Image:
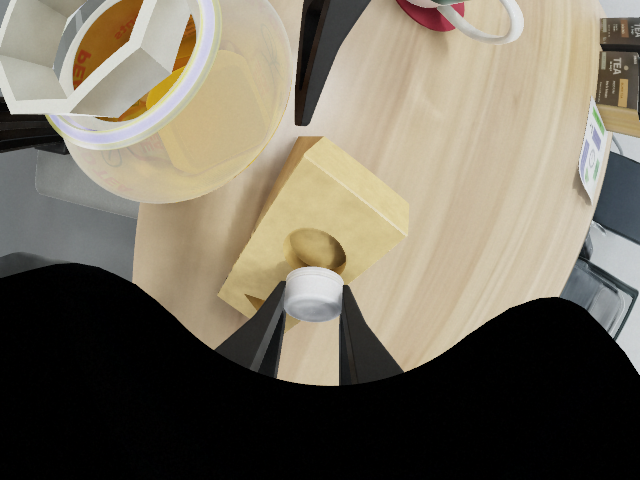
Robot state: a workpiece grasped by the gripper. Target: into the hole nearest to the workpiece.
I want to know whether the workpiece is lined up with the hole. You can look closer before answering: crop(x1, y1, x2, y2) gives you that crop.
crop(260, 180, 410, 330)
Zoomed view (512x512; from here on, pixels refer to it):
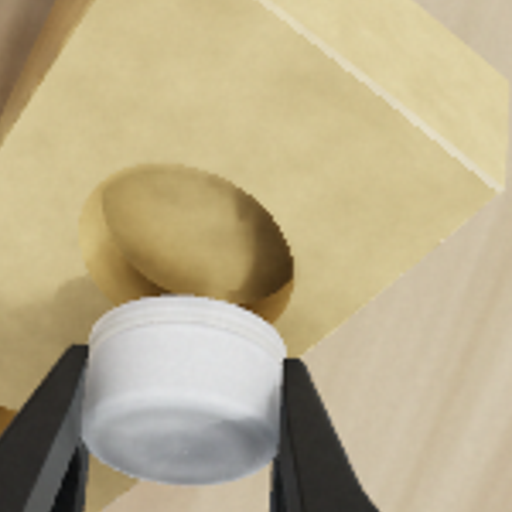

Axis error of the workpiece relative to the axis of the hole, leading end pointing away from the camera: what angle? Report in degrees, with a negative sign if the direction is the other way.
-8

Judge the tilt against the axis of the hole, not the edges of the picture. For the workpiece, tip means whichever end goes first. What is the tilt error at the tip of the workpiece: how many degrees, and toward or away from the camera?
8° toward the camera

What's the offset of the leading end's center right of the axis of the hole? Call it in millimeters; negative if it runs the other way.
6.6

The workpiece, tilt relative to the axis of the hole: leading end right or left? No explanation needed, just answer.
left

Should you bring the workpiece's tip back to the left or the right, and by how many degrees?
The right, 16°

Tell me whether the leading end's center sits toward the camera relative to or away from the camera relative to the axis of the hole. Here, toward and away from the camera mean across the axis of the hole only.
away

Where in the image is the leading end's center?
[186, 353]

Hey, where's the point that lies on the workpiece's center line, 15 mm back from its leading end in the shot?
[179, 441]

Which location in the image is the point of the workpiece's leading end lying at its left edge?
[89, 333]

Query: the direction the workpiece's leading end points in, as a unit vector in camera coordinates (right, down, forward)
[0.06, -0.75, 0.66]

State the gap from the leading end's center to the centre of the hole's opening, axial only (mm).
7.1 mm

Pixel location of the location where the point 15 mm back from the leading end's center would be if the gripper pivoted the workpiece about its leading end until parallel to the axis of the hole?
[154, 425]

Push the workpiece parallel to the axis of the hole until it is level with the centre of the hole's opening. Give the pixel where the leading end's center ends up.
[200, 322]

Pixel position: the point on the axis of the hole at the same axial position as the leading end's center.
[167, 289]

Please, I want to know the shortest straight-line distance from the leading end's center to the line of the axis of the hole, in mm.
12.5 mm
